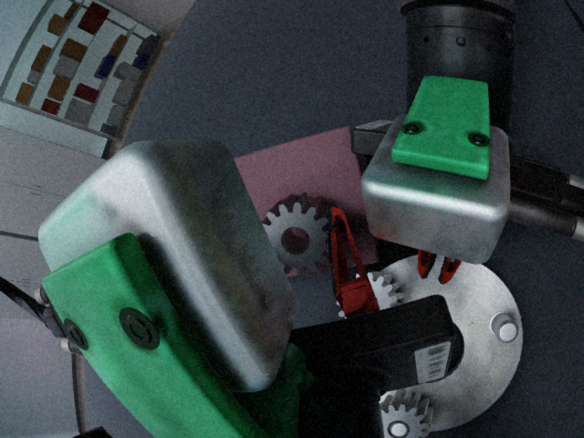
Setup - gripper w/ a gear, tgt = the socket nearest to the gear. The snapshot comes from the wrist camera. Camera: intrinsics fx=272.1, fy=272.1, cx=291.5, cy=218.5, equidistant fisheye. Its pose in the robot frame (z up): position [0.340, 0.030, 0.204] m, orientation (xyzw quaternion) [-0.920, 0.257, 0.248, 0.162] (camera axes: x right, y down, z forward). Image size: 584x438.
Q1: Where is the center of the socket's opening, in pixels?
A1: (299, 228)
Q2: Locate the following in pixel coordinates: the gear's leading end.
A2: (302, 226)
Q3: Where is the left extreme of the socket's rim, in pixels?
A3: (267, 227)
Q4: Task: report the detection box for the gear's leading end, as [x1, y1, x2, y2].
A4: [269, 192, 336, 257]
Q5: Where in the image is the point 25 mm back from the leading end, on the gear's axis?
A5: (295, 240)
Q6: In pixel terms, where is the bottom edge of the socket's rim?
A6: (299, 261)
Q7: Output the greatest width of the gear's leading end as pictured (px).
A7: 68 px
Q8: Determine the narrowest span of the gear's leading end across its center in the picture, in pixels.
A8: 64 px
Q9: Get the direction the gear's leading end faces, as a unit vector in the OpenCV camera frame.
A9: [0.19, -0.29, 0.94]
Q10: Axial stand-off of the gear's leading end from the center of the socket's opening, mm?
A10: 8 mm
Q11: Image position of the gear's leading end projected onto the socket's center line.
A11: (296, 229)
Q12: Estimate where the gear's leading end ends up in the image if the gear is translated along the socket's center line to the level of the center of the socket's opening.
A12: (305, 225)
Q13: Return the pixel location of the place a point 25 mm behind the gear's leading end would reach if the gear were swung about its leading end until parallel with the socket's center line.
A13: (291, 230)
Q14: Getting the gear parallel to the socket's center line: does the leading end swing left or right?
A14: Right
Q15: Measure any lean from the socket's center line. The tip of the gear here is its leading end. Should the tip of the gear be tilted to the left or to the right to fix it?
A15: The tip should be tilted to the right.
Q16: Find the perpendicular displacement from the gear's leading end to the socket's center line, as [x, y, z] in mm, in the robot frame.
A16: [-4.3, 0.4, 0.7]
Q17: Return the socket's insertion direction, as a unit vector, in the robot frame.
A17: [-0.12, 0.34, -0.93]
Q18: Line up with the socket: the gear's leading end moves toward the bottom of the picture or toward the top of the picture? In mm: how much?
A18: Down, 2 mm
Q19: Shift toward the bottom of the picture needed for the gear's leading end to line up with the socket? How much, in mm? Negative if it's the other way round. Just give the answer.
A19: 2
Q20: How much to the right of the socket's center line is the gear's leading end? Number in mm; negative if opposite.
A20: 4
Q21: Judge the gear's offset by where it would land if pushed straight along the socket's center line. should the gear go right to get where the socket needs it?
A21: no
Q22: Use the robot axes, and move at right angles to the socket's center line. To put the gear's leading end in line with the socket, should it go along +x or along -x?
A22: -x
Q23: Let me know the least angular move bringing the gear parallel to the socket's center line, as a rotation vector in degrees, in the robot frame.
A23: [-14, 3, 3]
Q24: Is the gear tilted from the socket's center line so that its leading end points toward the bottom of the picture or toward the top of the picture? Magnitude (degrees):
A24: Up, 13°
